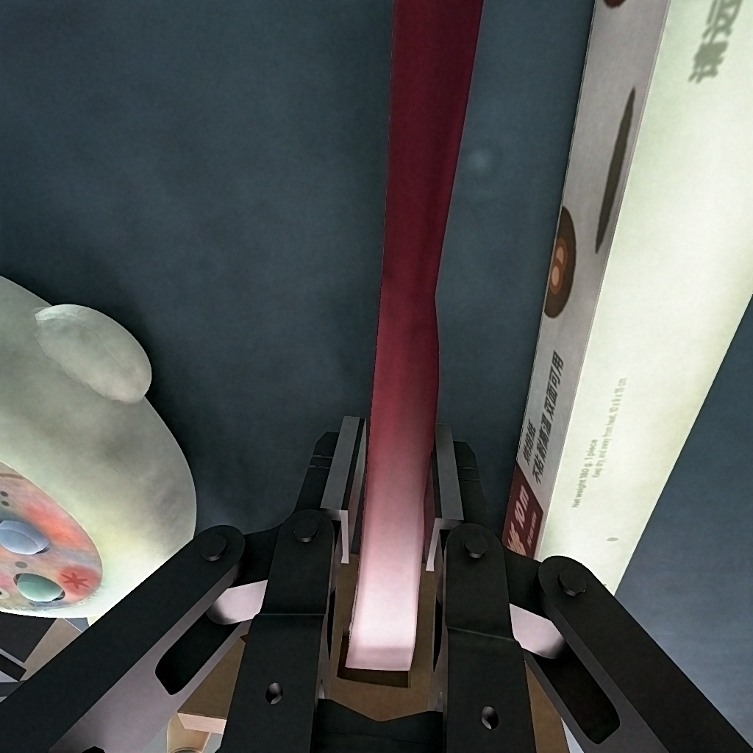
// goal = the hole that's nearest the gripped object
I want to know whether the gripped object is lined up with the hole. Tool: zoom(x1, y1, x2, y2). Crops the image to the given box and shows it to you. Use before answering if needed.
zoom(260, 510, 500, 750)
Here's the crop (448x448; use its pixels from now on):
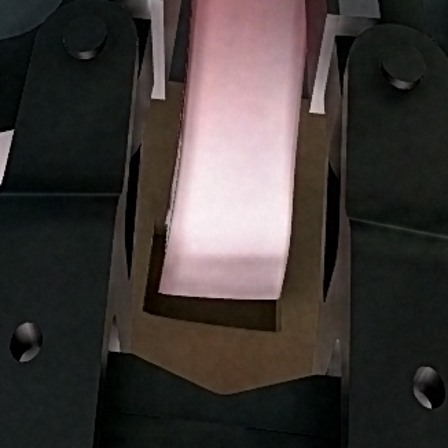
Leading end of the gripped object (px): (219, 258)
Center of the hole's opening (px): (214, 272)
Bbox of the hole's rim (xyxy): [140, 216, 281, 334]
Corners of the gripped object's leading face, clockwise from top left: (164, 217), (276, 223), (279, 301), (158, 295)
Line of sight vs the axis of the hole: 22°
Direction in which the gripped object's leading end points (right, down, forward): [-0.04, 0.84, 0.55]
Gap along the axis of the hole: 4.4 mm
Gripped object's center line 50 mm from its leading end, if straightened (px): (239, 163)
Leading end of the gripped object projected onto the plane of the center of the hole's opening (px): (218, 265)
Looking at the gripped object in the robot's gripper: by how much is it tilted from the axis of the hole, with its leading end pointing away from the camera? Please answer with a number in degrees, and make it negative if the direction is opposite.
1
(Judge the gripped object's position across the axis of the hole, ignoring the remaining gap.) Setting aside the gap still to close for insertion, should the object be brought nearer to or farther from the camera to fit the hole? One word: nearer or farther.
nearer
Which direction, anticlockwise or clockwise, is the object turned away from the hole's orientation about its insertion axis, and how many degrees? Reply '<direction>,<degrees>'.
anticlockwise,3
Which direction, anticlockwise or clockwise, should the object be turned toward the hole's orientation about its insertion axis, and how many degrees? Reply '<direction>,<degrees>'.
clockwise,3
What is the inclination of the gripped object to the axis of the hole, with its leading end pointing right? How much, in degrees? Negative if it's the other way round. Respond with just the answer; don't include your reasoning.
3
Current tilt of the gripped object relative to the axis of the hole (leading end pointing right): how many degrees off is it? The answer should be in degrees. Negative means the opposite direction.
3
